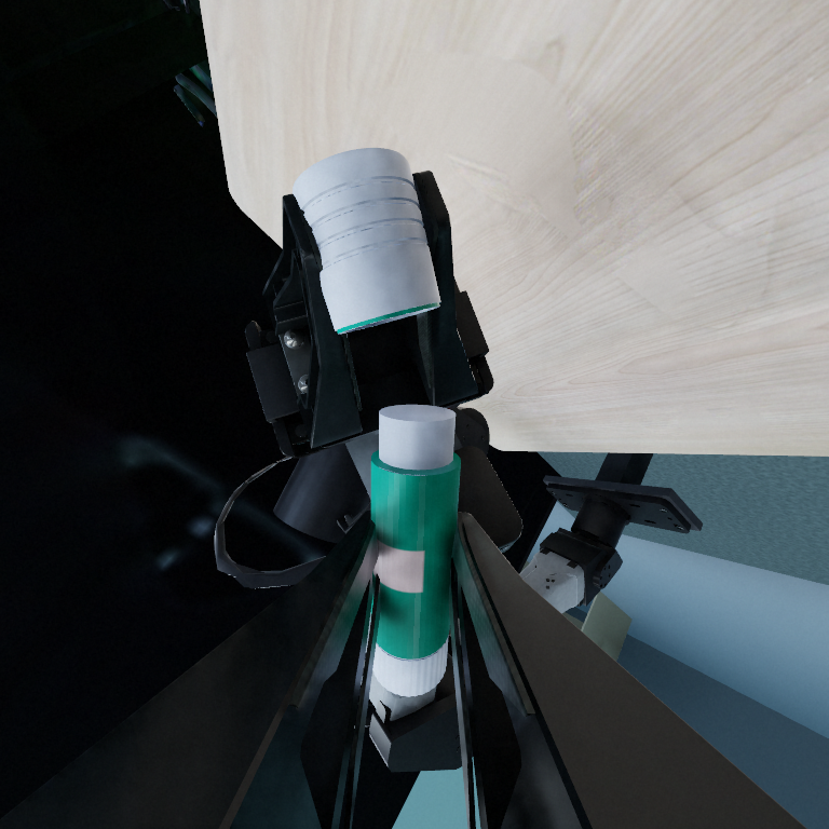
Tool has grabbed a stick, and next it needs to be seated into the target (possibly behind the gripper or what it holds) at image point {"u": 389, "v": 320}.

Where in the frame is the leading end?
(417, 412)
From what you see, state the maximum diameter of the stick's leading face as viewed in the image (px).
76 px
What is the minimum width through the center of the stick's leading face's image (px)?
17 px
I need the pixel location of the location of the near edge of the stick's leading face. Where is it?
(420, 421)
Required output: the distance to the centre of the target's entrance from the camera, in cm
7.9 cm
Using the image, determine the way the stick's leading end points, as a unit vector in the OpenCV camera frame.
[0.03, -0.97, -0.23]
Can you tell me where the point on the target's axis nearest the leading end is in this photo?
(415, 417)
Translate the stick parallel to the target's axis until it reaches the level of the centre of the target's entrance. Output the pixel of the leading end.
(392, 320)
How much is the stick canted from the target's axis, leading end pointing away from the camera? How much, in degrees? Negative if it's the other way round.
1
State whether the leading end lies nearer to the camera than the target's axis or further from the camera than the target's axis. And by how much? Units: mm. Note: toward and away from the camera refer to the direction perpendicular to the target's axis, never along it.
Can't tell exactly from this view: probably between 1.0 mm further and 31.0 mm further. I'd look again from closer, or from another side.
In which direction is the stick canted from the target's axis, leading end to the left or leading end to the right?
Right
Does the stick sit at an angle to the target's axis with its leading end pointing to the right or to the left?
Right
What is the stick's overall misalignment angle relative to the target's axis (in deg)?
17°
